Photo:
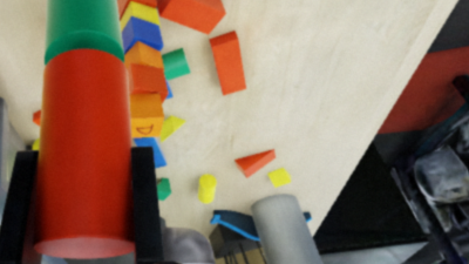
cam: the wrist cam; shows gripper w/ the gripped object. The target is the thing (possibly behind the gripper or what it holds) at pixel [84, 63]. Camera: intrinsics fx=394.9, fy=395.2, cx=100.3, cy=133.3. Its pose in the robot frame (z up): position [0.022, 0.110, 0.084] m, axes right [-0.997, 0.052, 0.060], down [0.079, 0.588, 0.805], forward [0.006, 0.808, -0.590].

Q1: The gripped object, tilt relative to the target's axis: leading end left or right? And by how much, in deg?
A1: 2.6 deg right
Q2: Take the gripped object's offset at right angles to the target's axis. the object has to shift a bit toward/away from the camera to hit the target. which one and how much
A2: away, 1.8 mm
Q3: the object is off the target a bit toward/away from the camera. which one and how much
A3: toward, 1.8 mm
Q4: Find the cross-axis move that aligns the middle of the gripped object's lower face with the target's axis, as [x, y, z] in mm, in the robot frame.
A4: [0.3, 1.8, 0.0]
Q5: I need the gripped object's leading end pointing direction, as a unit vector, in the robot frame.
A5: [-0.05, -0.14, -0.99]
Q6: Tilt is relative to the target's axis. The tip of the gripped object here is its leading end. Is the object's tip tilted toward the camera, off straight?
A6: Yes.
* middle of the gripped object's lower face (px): [85, 75]
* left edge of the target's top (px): [44, 65]
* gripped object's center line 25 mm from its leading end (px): [85, 139]
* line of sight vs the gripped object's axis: 53.8 deg
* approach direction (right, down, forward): [-0.06, -0.81, 0.59]
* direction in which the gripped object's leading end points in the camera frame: [-0.02, -0.88, 0.47]
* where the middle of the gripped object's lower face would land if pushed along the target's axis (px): [85, 59]
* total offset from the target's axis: 1.8 mm
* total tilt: 8.8 deg
